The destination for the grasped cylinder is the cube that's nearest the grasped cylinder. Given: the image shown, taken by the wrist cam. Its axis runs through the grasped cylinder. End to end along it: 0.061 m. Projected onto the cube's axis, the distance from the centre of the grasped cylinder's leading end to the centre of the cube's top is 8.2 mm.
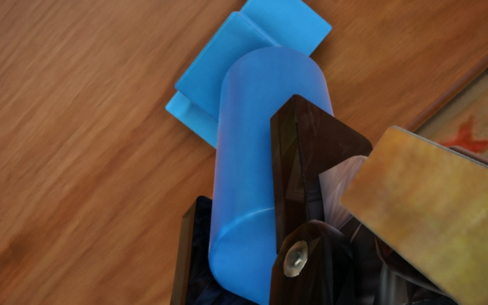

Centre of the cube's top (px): (241, 82)
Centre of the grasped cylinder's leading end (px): (273, 93)
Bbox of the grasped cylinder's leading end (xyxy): [221, 45, 326, 135]
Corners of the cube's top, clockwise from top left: (233, 9), (312, 77), (249, 150), (172, 86)
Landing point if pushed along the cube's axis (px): (274, 89)
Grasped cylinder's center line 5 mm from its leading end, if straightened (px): (273, 96)
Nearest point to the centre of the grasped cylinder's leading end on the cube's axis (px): (239, 86)

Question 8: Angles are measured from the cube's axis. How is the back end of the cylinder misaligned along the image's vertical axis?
Tilted down

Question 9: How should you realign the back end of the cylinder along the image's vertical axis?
Tilt it up

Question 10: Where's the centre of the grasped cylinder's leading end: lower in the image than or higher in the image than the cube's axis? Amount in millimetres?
Lower, 1.9 mm

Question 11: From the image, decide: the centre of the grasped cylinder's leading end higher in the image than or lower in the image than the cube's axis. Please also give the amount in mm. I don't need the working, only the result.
Lower, 1.9 mm
